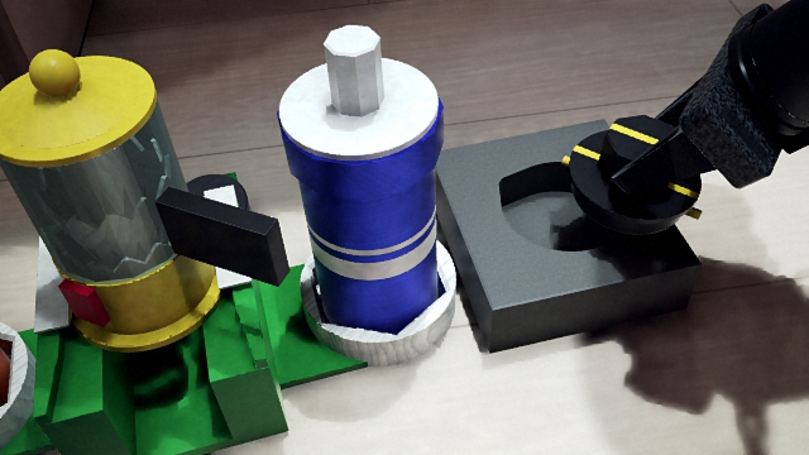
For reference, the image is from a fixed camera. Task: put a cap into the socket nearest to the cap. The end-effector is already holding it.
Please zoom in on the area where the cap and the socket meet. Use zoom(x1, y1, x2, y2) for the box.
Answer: zoom(379, 0, 809, 430)
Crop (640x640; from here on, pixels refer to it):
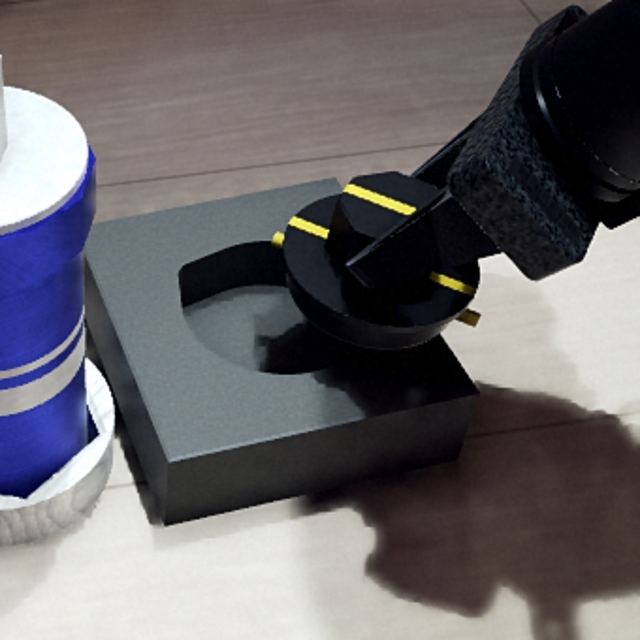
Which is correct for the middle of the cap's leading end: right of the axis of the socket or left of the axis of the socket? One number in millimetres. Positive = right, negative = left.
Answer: 36
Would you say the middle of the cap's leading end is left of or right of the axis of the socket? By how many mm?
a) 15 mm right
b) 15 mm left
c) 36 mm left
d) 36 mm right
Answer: d
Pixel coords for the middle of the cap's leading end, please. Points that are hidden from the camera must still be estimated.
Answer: [369, 290]
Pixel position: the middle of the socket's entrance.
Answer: [276, 303]
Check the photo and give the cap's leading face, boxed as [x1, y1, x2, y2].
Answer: [287, 235, 452, 351]
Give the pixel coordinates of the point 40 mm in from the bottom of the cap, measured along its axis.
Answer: [393, 217]
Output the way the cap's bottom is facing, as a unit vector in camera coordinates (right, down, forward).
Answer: [-0.02, 0.67, 0.74]
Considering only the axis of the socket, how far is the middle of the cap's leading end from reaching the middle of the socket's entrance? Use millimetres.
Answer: 12 mm
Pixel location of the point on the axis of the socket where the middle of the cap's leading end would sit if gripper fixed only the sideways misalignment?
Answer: [279, 283]
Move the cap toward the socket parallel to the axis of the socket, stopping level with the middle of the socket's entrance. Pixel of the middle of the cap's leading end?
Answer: [364, 311]
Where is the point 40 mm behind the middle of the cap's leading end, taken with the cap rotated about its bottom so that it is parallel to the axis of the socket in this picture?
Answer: [385, 216]
